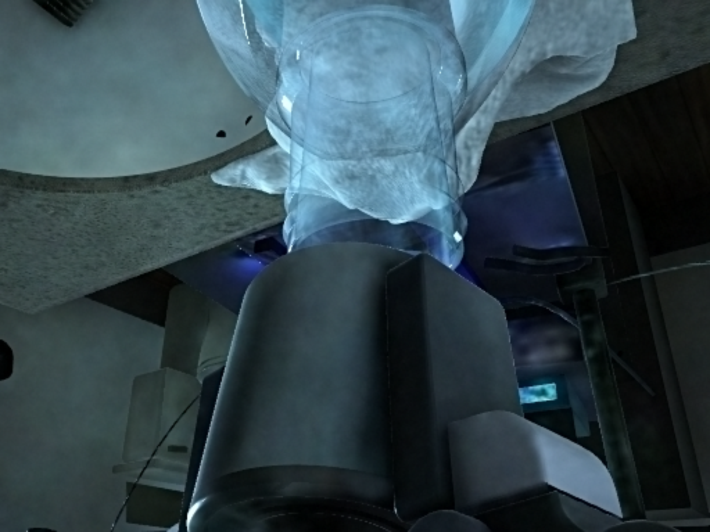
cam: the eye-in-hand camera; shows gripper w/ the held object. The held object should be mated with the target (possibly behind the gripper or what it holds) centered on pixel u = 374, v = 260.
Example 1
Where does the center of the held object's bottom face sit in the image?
[358, 324]

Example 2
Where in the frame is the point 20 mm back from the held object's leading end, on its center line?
[345, 418]

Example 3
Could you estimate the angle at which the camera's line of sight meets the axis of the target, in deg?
63°

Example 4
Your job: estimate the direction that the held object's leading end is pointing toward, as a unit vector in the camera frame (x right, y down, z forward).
[0.10, -0.71, 0.70]

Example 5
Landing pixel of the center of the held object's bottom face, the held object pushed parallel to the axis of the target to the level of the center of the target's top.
[357, 256]

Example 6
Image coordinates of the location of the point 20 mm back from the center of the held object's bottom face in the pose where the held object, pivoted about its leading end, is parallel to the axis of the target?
[359, 434]

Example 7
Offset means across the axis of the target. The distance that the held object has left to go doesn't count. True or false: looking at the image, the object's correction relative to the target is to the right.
True

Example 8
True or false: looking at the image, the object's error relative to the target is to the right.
False

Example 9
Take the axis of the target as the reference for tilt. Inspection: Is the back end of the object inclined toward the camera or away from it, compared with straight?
The back end is inclined 18° toward the camera.

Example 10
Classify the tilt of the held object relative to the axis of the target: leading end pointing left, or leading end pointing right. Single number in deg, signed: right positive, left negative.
6

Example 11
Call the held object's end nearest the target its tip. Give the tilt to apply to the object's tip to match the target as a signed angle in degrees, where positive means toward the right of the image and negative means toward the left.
-6°

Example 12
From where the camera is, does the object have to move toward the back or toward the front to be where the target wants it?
back

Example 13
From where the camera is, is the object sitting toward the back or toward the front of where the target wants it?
front
